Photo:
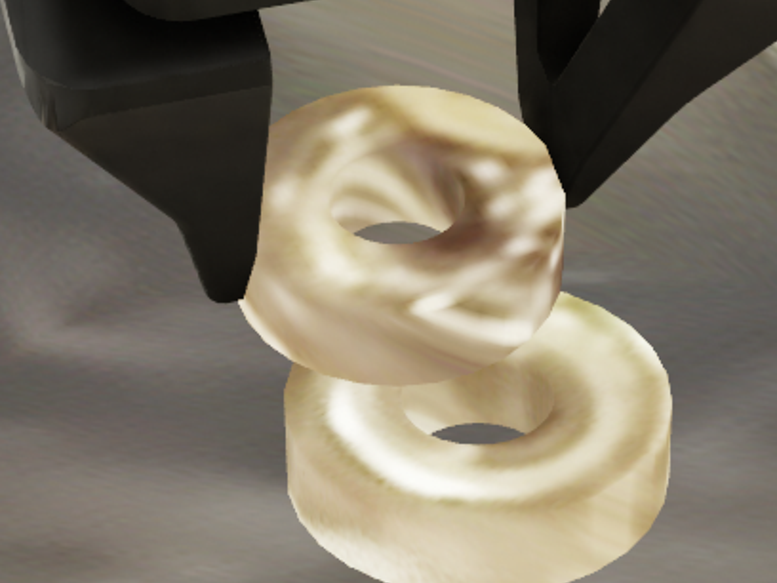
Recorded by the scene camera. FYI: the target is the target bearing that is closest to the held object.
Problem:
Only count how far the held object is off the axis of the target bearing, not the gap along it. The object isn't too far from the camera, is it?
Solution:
Yes, it is.
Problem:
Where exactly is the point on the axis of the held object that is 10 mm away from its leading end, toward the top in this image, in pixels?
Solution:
(396, 196)
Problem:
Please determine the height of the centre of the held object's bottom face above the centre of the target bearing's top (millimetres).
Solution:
12.0
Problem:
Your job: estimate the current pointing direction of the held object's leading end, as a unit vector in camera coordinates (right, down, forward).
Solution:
[0.01, 0.71, 0.71]
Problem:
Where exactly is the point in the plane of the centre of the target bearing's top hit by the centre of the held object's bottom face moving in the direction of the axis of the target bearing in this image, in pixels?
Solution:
(399, 360)
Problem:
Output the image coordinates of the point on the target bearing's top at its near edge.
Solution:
(479, 521)
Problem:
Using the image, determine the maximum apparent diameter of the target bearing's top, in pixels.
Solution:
387
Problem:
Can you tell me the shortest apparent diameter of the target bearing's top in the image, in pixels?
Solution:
240
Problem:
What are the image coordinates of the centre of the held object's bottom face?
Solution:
(397, 268)
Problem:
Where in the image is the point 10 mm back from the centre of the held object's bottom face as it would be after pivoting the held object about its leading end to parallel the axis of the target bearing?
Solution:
(396, 188)
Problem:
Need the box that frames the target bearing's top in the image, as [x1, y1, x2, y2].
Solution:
[284, 279, 671, 521]
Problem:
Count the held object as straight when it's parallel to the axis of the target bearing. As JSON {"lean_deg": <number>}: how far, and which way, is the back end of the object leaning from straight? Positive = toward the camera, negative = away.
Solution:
{"lean_deg": 7}
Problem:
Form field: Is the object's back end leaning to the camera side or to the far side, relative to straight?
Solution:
The back end leans 7° to the camera side.
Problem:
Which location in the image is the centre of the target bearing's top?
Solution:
(477, 395)
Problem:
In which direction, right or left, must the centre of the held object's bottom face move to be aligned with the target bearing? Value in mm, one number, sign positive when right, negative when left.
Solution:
+8.1
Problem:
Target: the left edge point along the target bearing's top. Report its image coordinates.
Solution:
(282, 397)
